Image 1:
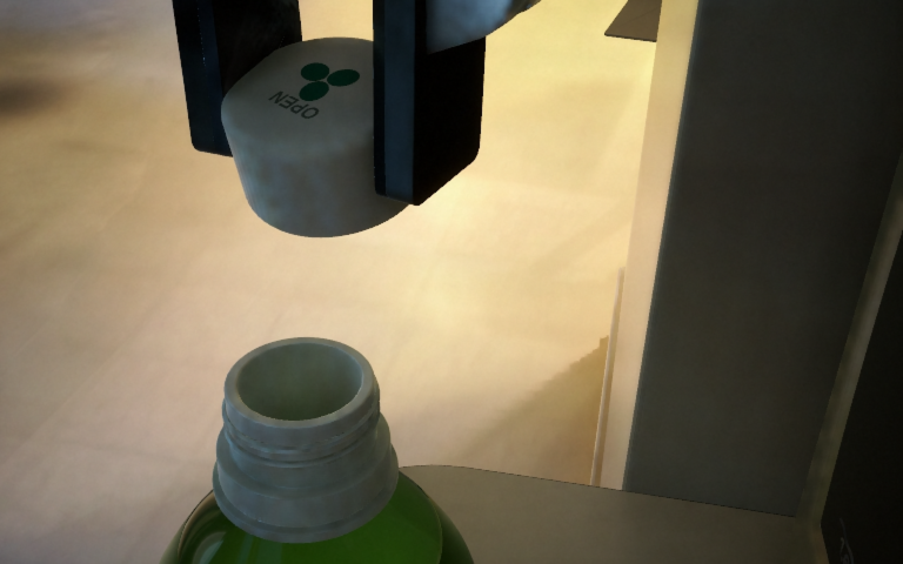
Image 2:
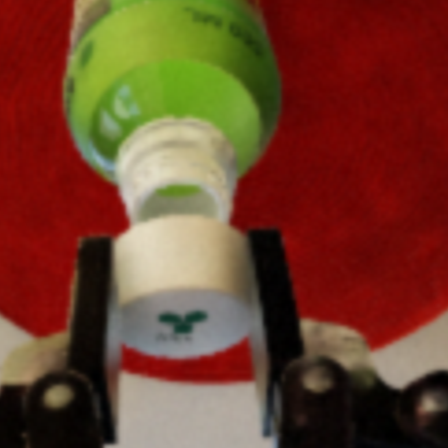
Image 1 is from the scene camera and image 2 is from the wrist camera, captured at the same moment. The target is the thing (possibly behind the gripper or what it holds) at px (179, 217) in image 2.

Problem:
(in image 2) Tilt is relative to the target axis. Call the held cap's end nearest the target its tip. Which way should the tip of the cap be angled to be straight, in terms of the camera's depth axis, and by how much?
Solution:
Away from the camera, 15°

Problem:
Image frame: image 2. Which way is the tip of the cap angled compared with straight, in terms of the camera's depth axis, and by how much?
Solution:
Toward the camera, 15°

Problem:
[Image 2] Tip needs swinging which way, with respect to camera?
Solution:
Away from the camera.

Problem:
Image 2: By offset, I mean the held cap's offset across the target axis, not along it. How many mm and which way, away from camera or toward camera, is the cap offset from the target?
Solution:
14.7 mm toward the camera.

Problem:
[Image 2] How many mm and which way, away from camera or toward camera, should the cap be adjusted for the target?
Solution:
14.7 mm away from the camera.
